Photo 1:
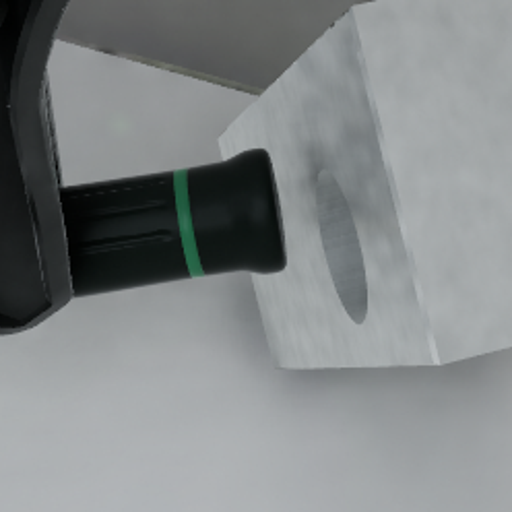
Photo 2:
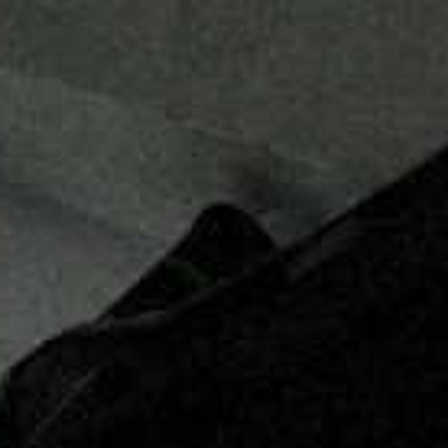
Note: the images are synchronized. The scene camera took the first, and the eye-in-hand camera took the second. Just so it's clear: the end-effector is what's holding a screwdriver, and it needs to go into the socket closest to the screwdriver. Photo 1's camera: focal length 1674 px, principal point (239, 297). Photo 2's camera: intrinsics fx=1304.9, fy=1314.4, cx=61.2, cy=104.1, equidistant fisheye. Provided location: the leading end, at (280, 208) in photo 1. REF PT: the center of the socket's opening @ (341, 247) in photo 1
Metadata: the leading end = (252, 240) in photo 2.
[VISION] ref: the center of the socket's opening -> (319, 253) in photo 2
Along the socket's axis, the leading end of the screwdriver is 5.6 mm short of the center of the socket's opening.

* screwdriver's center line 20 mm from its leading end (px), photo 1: (146, 230)
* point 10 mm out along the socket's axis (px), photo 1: (273, 263)
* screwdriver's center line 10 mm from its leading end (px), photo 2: (210, 282)
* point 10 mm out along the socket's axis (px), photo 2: (291, 303)
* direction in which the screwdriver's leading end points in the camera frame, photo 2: [0.72, -0.62, 0.31]
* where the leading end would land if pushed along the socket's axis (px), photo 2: (269, 213)
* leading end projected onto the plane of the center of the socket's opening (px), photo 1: (316, 200)
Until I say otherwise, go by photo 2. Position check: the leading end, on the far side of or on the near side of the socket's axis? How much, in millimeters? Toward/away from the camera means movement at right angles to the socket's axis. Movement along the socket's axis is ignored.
4 mm to the near side
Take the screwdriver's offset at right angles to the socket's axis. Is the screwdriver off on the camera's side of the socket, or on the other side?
the camera's side
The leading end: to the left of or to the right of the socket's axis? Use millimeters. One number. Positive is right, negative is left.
-10
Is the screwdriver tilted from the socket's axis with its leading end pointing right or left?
right
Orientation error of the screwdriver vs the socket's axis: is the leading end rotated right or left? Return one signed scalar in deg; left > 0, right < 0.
-14
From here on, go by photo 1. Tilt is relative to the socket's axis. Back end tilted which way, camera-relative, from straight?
Away from the camera.
